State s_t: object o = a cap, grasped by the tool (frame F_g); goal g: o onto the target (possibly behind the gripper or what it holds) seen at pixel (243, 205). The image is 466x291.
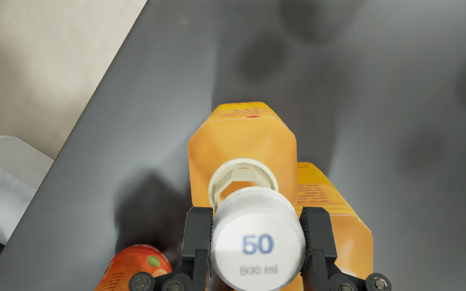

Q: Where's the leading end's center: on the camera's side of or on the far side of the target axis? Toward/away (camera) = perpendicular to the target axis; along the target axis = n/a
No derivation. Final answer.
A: Far side
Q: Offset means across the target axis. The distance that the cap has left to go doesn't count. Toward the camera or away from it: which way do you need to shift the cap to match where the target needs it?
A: Toward
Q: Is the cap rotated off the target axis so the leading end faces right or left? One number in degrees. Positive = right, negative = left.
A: 0
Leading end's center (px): [255, 227]
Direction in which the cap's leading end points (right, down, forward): [0.02, -0.19, 0.98]
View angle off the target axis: 20°
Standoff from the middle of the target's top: 19.2 mm
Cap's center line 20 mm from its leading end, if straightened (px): [257, 251]
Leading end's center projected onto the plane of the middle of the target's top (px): [254, 209]
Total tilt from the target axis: 1°
